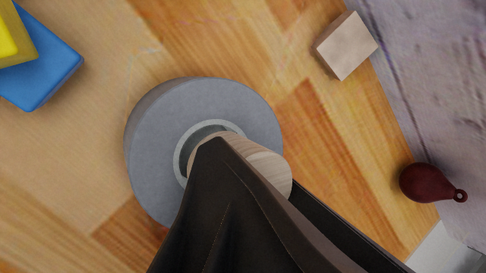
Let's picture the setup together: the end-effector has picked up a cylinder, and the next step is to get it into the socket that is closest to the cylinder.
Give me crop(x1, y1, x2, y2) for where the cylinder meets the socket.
crop(150, 80, 290, 220)
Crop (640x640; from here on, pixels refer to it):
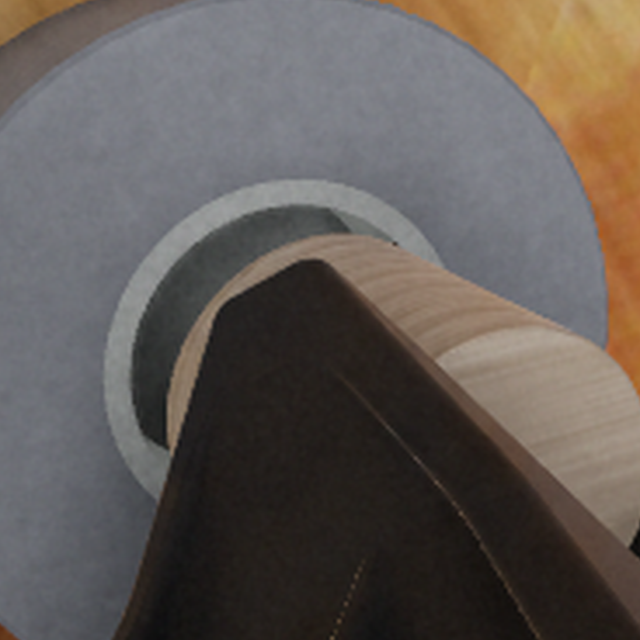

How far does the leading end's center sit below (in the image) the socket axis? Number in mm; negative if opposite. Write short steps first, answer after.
Leading end at [320, 390], socket at [292, 364]
Gap along the axis ≈ 9.2 mm
Pushed straight in, it lands at [288, 365]
Its miss has a component of 0.7 px down in the image
Scale that way ≈ 9.67 px/mm
Offset = 0.7 / 9.67 = 0.1 mm
=> 0.1

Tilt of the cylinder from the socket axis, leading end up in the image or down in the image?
up

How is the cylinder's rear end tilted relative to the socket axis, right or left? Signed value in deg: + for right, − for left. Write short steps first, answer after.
Leading end at [320, 390]
10 mm back along its center line: [374, 429]
If it were straight, that would be at [359, 422]
The difference has a component of 15.4 px right
At about 10.81 px/mm, that's 15.4 / 10.81 = 1.4 mm
Its rear end leans asin(1.4 / 10) = 8° that way, so its leading end points left
=> 8

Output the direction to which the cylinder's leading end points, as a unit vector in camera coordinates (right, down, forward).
[-0.53, -0.26, 0.81]

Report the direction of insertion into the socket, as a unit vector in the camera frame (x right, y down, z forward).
[-0.41, -0.19, 0.89]
